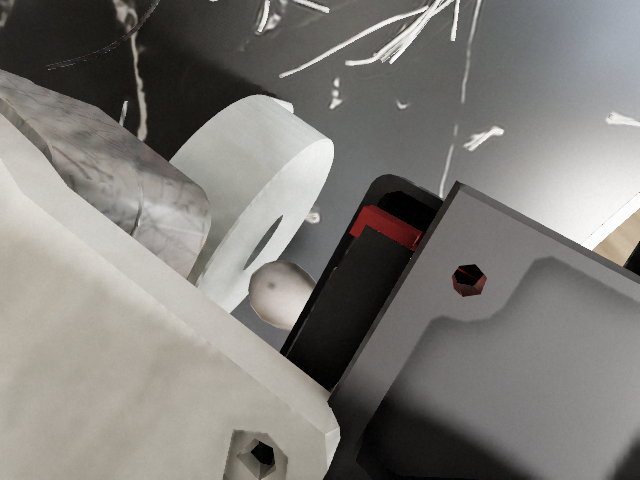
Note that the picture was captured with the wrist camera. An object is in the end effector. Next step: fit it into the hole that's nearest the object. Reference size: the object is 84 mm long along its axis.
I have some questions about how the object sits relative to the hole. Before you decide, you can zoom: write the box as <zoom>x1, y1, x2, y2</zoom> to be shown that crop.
<zoom>180, 190, 350, 360</zoom>
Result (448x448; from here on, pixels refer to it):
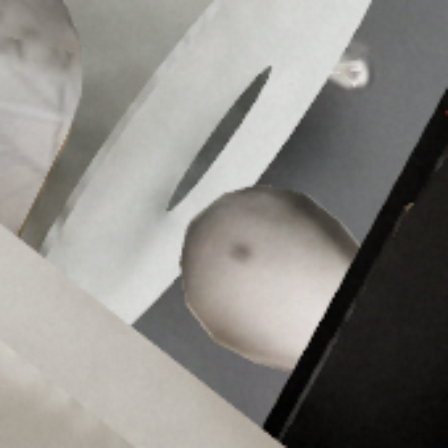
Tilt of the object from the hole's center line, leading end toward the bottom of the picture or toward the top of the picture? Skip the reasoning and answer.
down
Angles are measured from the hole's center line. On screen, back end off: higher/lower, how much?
Higher, 2.7°
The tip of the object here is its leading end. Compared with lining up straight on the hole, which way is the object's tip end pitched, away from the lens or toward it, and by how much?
Away from the lens, 11.3°
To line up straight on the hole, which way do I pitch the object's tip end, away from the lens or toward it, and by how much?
Toward the lens, 11.3°
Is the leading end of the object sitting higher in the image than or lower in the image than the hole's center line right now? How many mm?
8.7 mm lower
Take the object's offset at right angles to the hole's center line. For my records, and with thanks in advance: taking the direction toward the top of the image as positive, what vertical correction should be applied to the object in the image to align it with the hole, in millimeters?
+8.7 mm
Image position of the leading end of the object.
[194, 224]
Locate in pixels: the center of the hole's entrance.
[219, 138]
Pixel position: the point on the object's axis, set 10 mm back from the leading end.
[269, 275]
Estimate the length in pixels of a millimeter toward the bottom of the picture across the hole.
9.6
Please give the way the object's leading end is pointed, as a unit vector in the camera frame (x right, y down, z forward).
[-0.80, -0.50, 0.32]
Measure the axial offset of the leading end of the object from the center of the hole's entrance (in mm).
3.4
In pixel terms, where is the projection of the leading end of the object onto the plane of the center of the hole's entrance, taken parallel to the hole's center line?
[168, 205]
